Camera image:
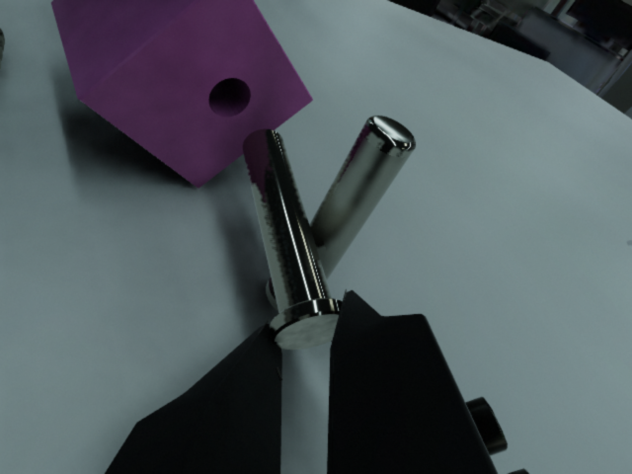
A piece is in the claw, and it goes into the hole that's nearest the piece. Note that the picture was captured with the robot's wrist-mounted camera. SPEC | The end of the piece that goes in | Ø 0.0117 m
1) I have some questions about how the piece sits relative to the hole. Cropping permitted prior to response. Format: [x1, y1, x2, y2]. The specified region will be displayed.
[80, 60, 370, 350]
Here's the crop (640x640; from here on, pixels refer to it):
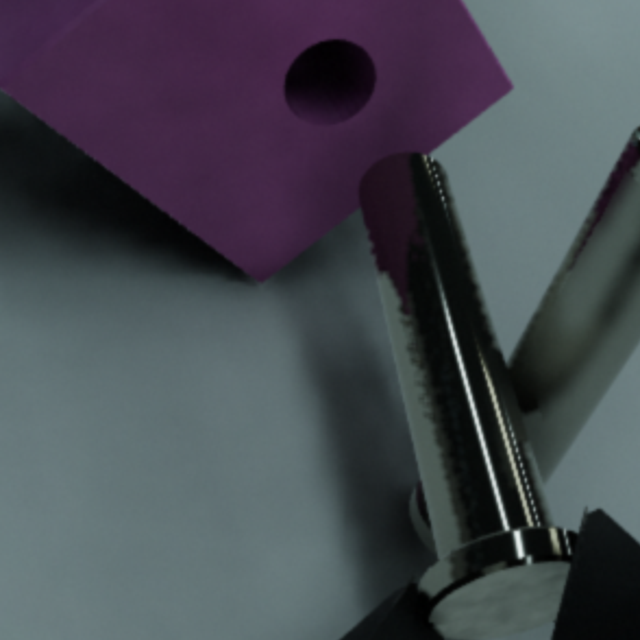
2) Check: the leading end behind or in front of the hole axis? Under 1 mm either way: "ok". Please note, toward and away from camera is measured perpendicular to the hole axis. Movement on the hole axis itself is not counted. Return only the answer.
Behind
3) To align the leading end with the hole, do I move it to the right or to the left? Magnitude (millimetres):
1 mm left
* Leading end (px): [402, 183]
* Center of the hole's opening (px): [330, 84]
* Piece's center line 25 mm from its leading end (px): [441, 330]
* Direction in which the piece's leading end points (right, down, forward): [-0.25, -0.79, 0.56]
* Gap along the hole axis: 14 mm
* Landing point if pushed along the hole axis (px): [363, 120]
